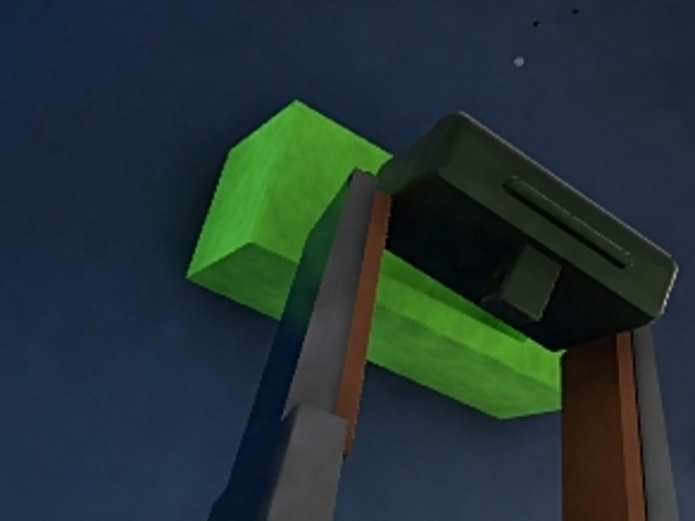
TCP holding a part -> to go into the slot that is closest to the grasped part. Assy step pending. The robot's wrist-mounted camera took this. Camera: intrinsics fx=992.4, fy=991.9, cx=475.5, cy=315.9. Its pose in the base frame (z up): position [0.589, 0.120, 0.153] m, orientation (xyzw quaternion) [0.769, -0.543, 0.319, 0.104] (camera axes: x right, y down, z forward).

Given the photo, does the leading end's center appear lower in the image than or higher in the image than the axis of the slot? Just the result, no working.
lower
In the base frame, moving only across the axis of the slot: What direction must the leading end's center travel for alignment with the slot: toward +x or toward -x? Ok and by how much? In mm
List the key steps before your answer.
Move toward the bottom of the picture ≈ -1.8 mm, along [-0.74, -0.67, 0.00]
Move away from the viewer ≈ 13.5 mm, along [0.67, -0.74, 0.00]
x: -1.8 × -0.74 + 13.5 × 0.67 = 10.4 mm
So: +x, 10.4 mm
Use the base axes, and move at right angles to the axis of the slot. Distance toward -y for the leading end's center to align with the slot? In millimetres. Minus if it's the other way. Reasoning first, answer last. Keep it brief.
Move toward the bottom of the picture ≈ -1.8 mm, along [-0.74, -0.67, 0.00]
Move away from the viewer ≈ 13.5 mm, along [0.67, -0.74, 0.00]
y: -1.8 × -0.67 + 13.5 × -0.74 = -8.8 mm
So: 8.8
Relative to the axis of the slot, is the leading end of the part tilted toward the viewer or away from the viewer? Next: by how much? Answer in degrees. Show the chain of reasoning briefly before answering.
Leading end at (470, 261)
30 mm back along its center line: (565, 214)
If it were straight, that would be at (594, 213)
The difference has a component of 24.7 px toward the viewer
At about 4.79 px/mm, that's 24.7 / 4.79 = 5.2 mm
Its tail end leans asin(5.2 / 30) = 10° that way, so its leading end points away from the viewer
So: away, 10 degrees
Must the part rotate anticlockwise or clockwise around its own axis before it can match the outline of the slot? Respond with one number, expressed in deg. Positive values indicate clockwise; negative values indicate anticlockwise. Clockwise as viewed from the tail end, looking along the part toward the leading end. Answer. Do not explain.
-9
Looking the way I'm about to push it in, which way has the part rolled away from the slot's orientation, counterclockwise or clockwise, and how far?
Clockwise, 9°.
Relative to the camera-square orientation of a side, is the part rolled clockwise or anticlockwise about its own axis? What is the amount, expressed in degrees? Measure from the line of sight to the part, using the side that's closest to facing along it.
anticlockwise, 35 degrees
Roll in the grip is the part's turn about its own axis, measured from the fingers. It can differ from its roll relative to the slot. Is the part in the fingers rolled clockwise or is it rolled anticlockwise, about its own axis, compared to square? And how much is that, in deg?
clockwise, 7 degrees
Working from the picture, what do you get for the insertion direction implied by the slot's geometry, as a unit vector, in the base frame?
[0.00, 0.00, -1.00]
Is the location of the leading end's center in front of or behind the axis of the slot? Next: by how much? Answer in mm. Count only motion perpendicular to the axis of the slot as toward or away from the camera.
in front, 13.5 mm
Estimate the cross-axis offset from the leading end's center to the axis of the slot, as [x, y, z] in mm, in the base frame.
[10.4, -8.9, 0.0]
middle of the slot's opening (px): (446, 259)
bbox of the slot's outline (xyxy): [334, 166, 542, 345]
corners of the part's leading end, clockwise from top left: (382, 161), (581, 290), (554, 356), (347, 228)
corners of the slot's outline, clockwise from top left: (359, 166), (542, 268), (526, 345), (334, 249)
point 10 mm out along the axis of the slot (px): (477, 247)
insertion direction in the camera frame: [-0.60, 0.19, 0.77]
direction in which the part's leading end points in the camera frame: [-0.45, 0.17, 0.87]
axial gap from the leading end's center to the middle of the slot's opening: 22.8 mm
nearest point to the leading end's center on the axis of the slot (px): (521, 230)
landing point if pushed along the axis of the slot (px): (397, 289)
